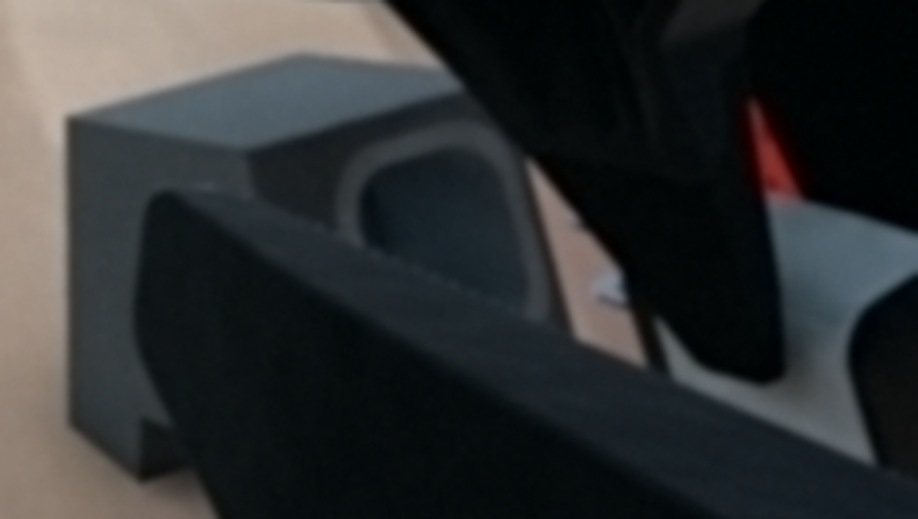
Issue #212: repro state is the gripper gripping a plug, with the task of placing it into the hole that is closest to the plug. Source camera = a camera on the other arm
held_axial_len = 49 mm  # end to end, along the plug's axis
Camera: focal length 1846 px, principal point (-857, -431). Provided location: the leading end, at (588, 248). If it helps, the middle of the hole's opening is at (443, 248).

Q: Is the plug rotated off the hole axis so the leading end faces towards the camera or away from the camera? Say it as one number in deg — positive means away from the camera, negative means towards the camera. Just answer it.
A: -4

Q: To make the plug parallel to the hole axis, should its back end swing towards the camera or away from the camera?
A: Towards

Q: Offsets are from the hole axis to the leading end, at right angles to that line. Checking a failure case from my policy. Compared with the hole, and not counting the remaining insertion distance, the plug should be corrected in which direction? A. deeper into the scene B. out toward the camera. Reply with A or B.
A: A

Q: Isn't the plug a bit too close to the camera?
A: Yes

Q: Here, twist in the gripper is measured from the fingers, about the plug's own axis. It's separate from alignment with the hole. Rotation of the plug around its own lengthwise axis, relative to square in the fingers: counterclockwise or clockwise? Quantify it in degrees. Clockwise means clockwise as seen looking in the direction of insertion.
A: 13 degrees counterclockwise

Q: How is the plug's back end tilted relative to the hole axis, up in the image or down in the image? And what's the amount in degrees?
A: 9 degrees down

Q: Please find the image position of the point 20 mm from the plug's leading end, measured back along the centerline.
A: (719, 295)

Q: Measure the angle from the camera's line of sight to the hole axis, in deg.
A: 46

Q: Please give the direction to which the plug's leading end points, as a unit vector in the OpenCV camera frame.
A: [-0.23, 0.00, 0.97]

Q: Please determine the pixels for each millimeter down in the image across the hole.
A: 5.8

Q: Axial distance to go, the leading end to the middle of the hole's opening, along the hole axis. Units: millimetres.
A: 28.4 mm

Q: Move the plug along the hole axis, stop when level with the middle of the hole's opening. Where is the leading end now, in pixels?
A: (435, 216)
